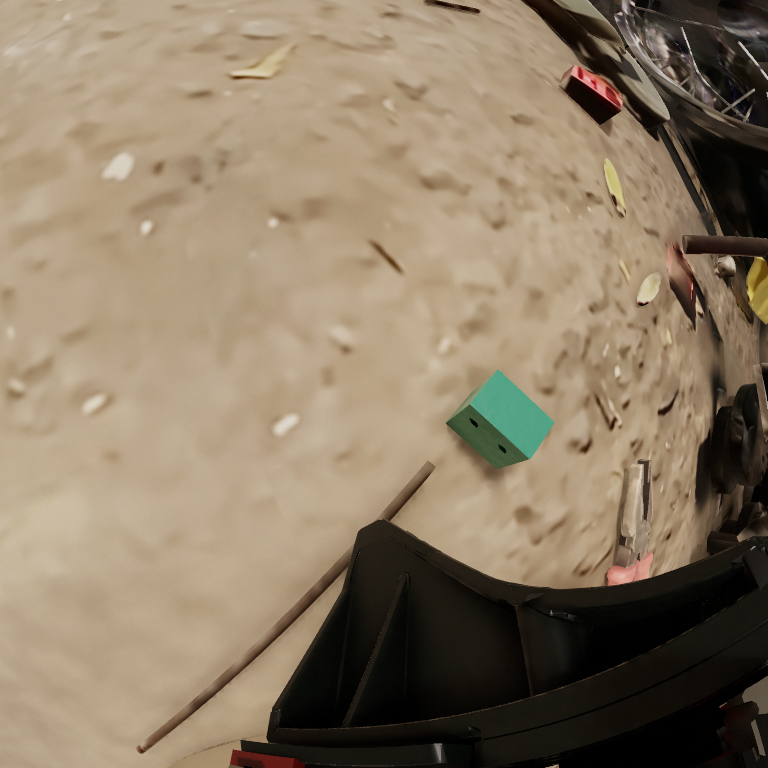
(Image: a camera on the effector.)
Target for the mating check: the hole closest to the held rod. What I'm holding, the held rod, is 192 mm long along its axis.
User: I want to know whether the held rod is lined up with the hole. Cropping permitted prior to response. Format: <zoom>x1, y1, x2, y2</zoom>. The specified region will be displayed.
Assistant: <zoom>350, 360, 520, 530</zoom>
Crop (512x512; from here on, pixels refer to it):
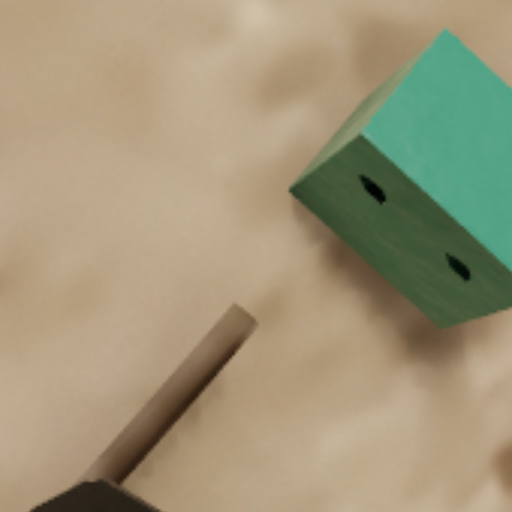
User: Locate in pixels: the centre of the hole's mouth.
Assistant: (372, 188)
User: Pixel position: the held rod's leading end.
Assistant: (249, 316)
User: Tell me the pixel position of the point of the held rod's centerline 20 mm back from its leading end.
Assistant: (141, 439)
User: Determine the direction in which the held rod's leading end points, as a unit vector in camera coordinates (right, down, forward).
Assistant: [0.66, -0.70, 0.25]
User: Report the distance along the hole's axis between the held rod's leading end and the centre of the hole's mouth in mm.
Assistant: 23.6 mm
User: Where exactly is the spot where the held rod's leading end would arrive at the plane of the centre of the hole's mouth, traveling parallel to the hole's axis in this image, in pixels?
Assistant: (362, 180)
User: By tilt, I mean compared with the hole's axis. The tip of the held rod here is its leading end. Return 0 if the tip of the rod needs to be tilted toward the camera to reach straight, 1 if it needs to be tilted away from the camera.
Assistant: 1
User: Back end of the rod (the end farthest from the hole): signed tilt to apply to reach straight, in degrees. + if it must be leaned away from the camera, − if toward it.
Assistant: -5°
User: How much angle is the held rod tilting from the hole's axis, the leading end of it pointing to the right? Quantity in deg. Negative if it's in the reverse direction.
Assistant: 0
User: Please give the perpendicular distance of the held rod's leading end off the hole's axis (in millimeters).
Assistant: 1.7 mm
